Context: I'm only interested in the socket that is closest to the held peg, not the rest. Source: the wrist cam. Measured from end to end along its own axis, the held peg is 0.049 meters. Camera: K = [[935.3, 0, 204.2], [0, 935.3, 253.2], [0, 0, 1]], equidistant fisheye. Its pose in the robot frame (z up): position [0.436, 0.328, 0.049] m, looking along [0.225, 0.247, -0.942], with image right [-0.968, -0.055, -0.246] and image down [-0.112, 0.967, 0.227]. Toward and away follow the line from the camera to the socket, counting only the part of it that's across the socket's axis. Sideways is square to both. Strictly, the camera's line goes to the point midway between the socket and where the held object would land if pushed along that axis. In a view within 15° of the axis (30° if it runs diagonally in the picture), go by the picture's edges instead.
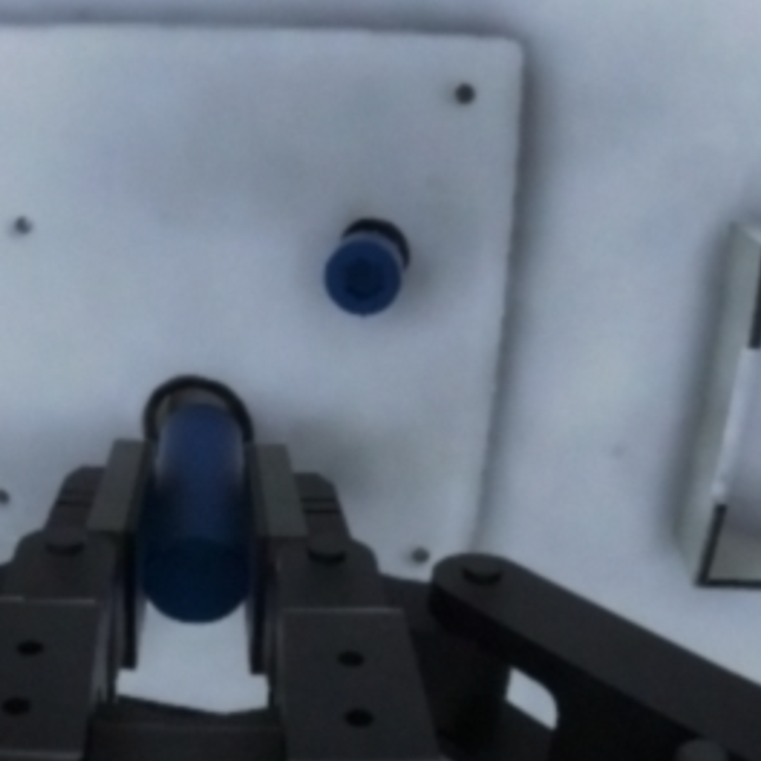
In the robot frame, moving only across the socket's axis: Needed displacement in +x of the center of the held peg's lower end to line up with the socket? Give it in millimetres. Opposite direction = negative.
2

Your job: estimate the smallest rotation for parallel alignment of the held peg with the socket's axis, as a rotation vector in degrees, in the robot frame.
[0, 14, 0]

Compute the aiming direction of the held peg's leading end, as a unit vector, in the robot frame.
[0.23, 0.00, -0.97]

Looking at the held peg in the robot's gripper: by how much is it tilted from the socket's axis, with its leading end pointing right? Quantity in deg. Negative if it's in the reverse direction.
-12.1

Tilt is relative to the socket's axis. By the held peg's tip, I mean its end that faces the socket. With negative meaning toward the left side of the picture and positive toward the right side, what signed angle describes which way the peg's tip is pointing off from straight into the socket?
-12.1°

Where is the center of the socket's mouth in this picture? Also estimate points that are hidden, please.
[196, 428]

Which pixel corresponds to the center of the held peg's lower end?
[201, 439]

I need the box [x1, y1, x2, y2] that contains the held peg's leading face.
[160, 402, 241, 475]

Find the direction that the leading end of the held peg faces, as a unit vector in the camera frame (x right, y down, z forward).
[0.01, -0.25, 0.97]

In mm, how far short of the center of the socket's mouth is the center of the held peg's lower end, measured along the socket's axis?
4 mm

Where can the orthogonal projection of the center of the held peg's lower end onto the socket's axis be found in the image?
[190, 437]

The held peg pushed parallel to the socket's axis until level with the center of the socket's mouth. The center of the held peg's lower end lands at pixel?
[206, 430]
